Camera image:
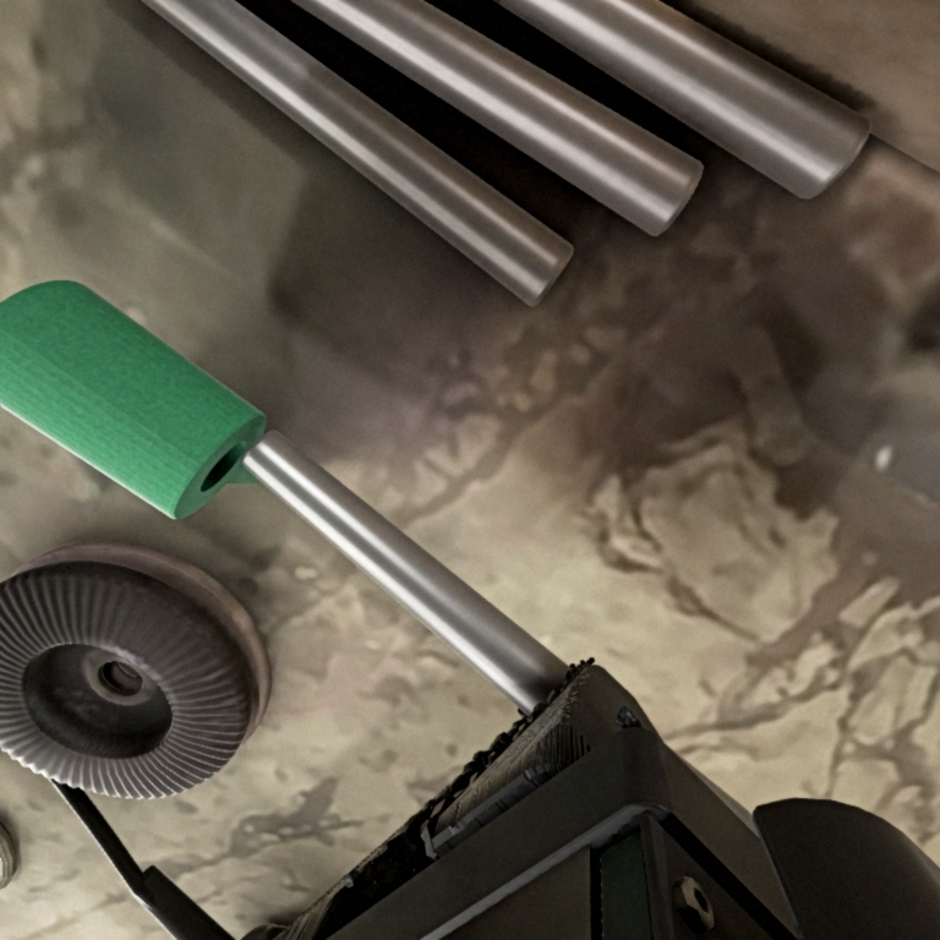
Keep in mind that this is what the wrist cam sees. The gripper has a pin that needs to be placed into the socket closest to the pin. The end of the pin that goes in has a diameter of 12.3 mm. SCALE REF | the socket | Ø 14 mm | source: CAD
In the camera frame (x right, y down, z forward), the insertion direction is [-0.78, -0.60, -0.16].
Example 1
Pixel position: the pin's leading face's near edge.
(253,441)
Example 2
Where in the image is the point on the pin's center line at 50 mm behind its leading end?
(428,589)
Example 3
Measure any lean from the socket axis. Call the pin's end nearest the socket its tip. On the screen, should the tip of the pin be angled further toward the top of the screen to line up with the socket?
No
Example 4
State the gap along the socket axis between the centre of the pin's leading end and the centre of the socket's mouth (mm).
3.3 mm
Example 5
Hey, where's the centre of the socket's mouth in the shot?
(223,466)
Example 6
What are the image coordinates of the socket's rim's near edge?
(216,463)
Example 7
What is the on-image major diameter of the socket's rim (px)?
66 px
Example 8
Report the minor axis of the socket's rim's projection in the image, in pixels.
15 px
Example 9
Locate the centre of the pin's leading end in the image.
(257,445)
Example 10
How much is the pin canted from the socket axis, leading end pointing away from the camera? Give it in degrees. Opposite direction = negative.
2
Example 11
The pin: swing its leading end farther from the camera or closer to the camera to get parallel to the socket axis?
closer
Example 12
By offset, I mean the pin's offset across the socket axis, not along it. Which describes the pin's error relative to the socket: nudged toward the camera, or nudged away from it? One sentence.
It's nudged toward the camera.
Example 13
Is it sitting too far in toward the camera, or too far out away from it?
Too far in toward the camera
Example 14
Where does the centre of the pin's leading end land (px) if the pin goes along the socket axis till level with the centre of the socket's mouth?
(244,436)
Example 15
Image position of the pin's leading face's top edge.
(274,428)
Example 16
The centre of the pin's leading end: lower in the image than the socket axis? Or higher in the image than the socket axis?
higher
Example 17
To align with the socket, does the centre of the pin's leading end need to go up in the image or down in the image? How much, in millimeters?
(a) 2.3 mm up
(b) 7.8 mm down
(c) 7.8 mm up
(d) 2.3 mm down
b
